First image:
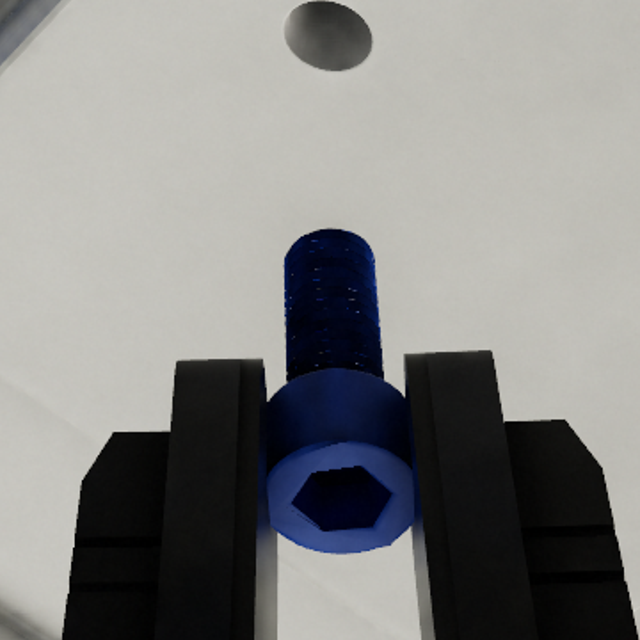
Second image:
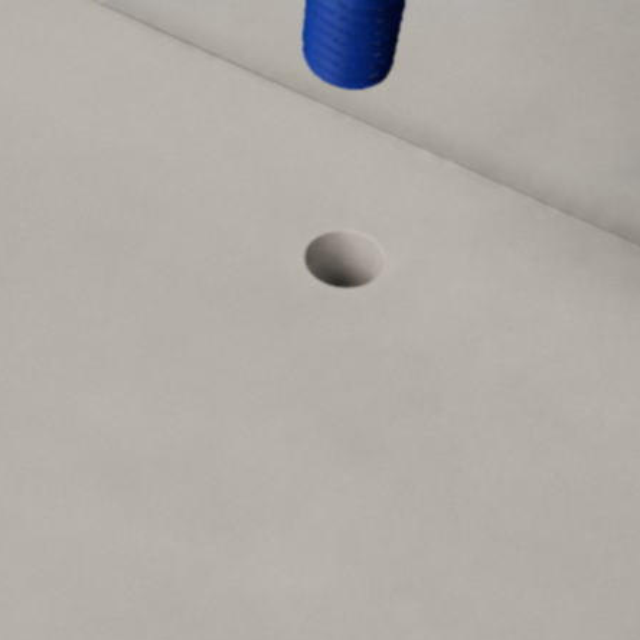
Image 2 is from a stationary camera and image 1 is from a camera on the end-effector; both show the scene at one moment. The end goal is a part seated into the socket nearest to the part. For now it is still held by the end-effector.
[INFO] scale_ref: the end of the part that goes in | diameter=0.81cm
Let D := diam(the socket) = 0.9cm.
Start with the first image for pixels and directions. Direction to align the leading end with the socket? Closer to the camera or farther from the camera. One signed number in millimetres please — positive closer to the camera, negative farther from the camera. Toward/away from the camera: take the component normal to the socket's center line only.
-1.2
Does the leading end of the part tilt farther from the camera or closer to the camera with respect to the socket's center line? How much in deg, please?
farther, 7.9°
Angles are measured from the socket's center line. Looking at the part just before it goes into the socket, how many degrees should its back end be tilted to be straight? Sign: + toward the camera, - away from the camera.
-7.9°
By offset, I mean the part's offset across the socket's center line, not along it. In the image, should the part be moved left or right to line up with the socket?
Left
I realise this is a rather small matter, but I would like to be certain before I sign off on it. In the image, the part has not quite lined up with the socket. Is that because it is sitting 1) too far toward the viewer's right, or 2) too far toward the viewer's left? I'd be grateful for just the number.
1
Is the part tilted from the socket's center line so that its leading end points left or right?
left
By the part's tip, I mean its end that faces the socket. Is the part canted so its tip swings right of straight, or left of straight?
Left
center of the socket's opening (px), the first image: [327, 36]
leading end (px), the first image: [329, 260]
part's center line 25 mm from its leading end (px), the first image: [340, 470]
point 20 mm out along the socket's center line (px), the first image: [287, 169]
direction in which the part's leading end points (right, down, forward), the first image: [0.05, -0.51, 0.86]
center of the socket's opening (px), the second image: [344, 257]
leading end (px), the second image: [347, 53]
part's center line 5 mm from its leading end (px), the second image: [354, 9]
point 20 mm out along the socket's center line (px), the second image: [341, 112]
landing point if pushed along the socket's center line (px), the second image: [351, 295]
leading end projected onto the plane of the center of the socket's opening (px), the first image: [385, 44]
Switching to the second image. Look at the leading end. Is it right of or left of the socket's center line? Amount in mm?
right, 0.6 mm
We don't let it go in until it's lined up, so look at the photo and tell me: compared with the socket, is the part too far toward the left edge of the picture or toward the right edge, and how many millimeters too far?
Toward the right edge, 0.6 mm
